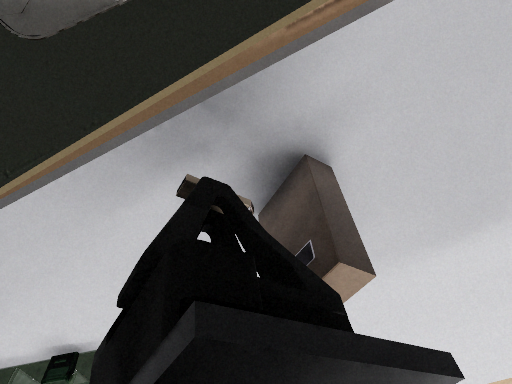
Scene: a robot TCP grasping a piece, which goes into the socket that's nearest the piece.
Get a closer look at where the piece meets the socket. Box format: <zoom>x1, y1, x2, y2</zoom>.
<zoom>110, 130, 310, 330</zoom>
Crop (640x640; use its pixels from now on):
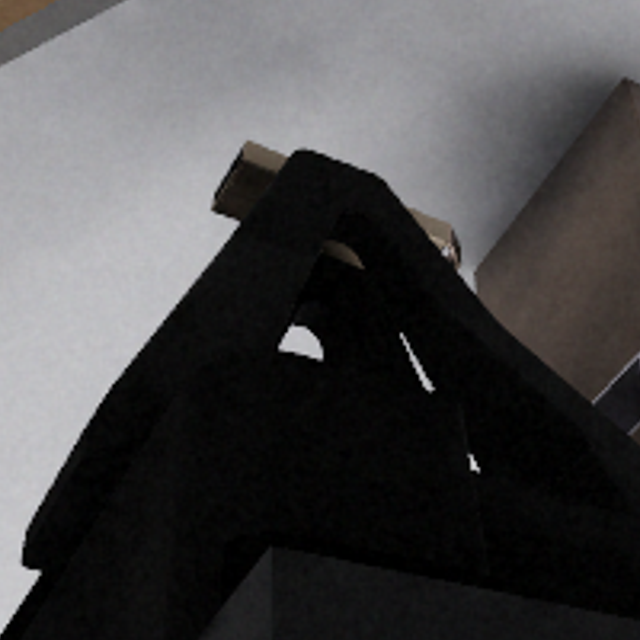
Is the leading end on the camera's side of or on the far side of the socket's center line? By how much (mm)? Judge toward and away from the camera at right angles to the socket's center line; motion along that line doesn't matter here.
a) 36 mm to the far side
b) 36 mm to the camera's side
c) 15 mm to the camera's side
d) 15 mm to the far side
d
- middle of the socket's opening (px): (610, 417)
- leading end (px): (453, 265)
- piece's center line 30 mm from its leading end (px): (276, 194)
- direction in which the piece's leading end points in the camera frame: [0.85, 0.37, 0.37]
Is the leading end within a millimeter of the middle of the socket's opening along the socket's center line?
no
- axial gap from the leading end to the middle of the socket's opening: 27 mm
